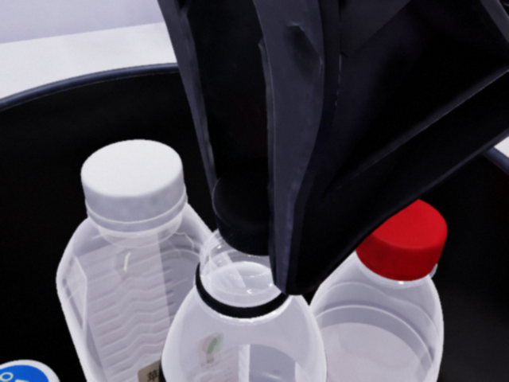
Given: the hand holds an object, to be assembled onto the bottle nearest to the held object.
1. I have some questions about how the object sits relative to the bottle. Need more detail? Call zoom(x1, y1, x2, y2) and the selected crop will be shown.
zoom(150, 90, 400, 340)
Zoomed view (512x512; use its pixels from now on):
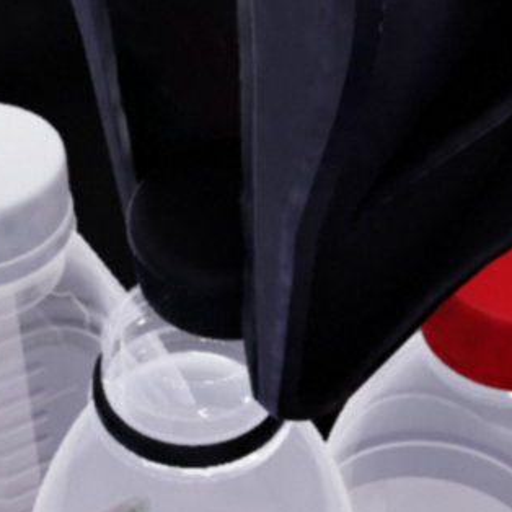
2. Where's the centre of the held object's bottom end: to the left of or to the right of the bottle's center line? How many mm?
Right, 6.5 mm
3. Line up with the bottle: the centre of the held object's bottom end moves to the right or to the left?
Left
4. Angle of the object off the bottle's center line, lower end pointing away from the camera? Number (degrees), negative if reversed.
5
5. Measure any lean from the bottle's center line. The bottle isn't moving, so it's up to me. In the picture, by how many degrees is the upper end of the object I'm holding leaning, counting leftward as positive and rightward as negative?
8°
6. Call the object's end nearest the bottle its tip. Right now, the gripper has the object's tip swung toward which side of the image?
Right
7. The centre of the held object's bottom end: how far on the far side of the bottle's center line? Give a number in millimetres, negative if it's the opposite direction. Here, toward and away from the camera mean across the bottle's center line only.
3.8
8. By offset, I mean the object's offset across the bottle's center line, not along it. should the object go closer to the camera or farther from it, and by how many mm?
closer to the camera, 3.8 mm
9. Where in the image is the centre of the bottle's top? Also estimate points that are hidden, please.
x=194, y=324
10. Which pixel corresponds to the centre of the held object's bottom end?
x=241, y=259
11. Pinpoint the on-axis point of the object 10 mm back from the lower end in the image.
x=233, y=208
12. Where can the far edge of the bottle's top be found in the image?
x=197, y=267
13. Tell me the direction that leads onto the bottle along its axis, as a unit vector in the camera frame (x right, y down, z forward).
[-0.02, 0.79, 0.61]
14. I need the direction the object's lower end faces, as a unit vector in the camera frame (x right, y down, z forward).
[0.12, 0.73, 0.67]
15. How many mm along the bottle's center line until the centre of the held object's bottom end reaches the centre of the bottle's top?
9.5 mm
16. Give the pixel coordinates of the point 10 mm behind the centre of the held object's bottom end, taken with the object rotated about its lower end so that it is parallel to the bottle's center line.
x=244, y=204
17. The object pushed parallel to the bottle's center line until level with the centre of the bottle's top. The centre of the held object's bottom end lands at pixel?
x=238, y=307
